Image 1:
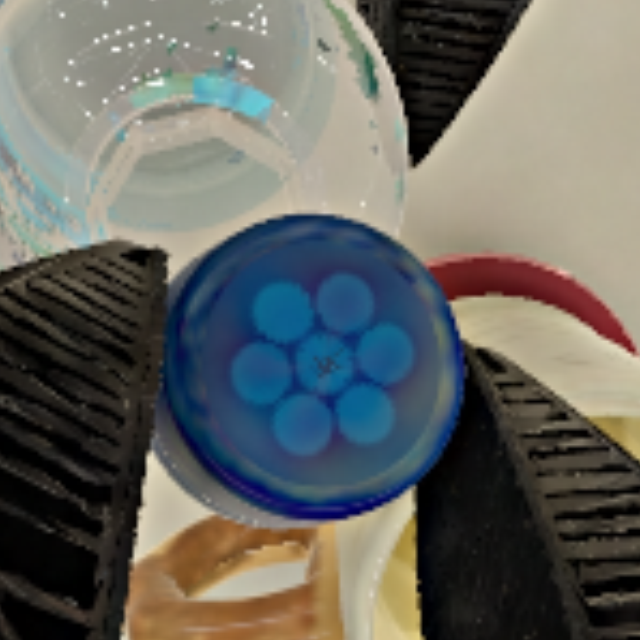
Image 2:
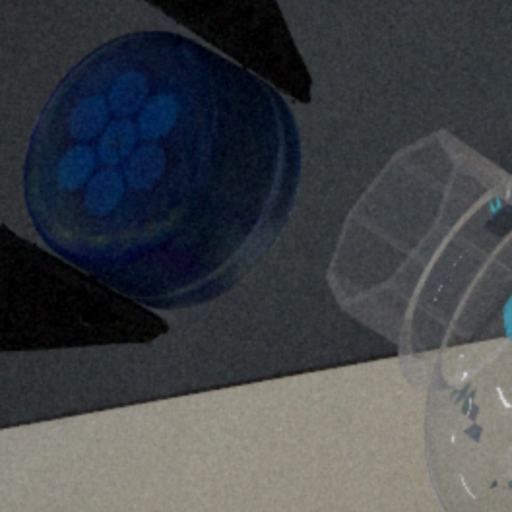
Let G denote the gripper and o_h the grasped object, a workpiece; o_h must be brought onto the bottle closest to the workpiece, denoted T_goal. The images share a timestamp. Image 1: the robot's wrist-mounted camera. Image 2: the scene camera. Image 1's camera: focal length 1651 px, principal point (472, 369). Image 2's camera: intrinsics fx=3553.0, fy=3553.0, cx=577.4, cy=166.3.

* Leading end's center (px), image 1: (280, 380)
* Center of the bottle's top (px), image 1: (203, 235)
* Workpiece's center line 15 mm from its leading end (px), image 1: (320, 365)
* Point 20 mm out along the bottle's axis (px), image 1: (213, 278)
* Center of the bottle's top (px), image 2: (392, 218)
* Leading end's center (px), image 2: (200, 190)
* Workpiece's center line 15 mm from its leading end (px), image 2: (124, 147)
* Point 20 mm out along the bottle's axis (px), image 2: (266, 133)
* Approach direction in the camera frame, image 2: [0.74, 0.52, 0.43]
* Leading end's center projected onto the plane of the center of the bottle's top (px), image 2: (324, 271)
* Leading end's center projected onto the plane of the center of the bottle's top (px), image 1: (264, 329)
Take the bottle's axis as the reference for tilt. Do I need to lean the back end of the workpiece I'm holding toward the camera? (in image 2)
No.
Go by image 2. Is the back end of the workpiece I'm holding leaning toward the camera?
Yes.
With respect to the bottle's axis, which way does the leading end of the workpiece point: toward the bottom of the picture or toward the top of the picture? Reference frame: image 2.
Up
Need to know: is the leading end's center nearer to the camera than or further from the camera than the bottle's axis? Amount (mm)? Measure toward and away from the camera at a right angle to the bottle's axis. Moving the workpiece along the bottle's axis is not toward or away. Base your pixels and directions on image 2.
Further, 8.4 mm
